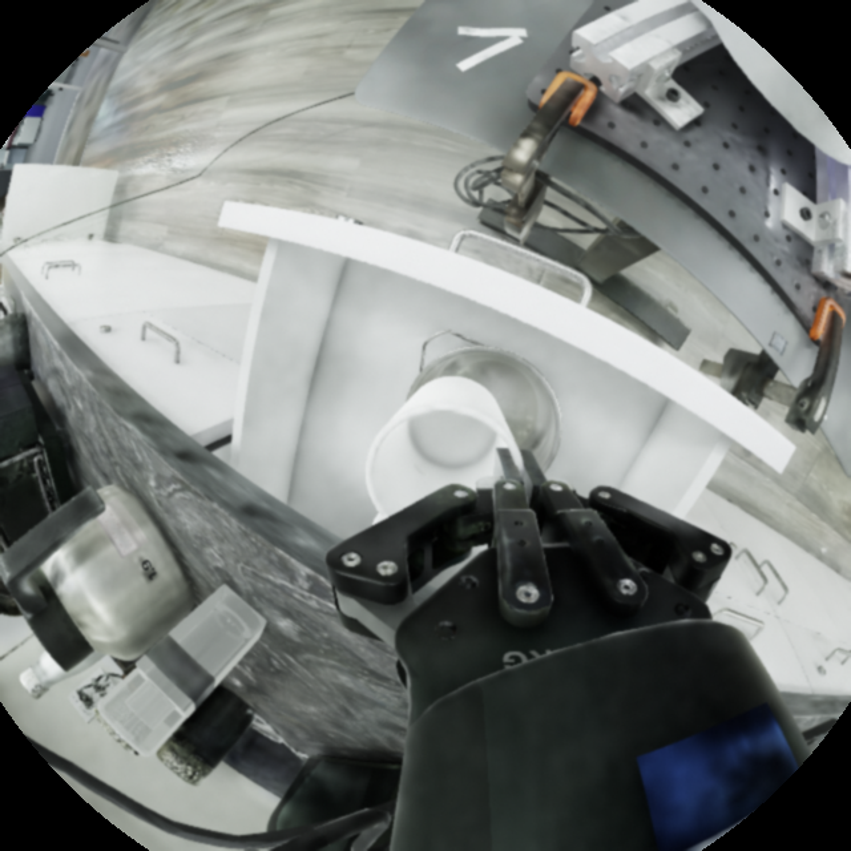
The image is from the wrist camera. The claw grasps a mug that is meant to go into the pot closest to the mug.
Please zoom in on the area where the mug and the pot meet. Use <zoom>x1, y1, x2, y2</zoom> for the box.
<zoom>350, 240, 690, 580</zoom>
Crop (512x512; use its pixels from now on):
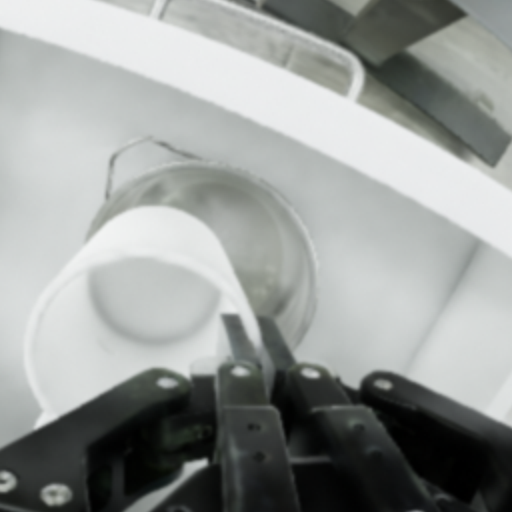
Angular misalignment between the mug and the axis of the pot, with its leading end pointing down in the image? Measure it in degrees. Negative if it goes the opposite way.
0
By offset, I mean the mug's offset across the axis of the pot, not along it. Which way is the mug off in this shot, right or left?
It's off to the left.
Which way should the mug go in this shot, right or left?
It should go right.
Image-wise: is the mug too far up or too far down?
Too far up
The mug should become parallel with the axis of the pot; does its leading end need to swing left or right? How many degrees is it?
Right, 10°
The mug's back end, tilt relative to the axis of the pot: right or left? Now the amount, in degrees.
Right, 10°
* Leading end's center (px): (155, 277)
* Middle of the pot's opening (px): (196, 283)
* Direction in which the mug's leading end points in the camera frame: [0.12, -0.32, 0.94]
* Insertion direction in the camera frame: [0.30, -0.30, 0.91]
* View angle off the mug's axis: 18°
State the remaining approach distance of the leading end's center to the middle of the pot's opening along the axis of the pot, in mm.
Can't tell exactly at this size: about 23 to 50 mm. A closer look would settle it.
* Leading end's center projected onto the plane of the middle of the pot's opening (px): (168, 260)
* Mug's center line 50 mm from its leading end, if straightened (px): (123, 319)
